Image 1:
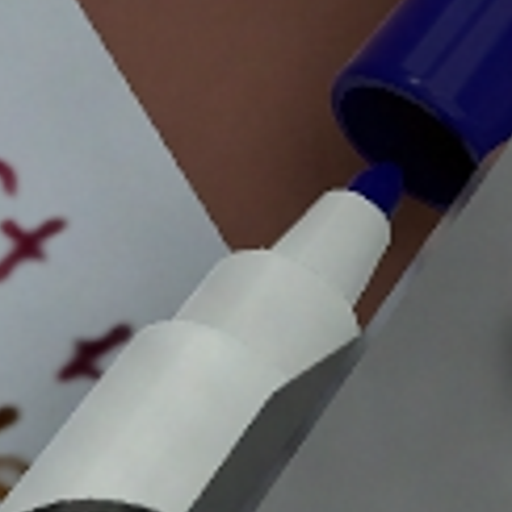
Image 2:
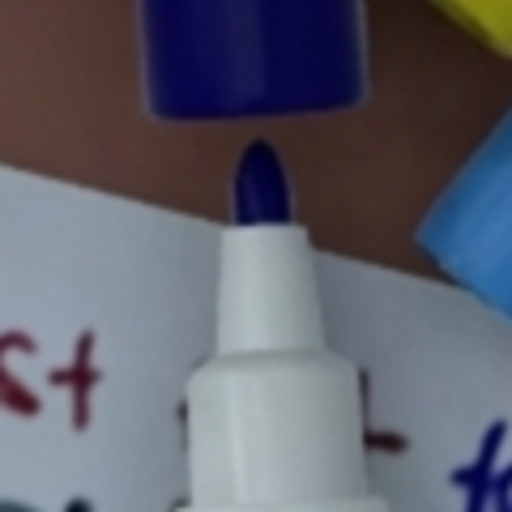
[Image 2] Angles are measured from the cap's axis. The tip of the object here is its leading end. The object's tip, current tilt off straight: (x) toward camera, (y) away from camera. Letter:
y
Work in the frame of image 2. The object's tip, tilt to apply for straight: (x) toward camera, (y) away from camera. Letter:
x
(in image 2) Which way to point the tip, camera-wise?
Toward the camera.
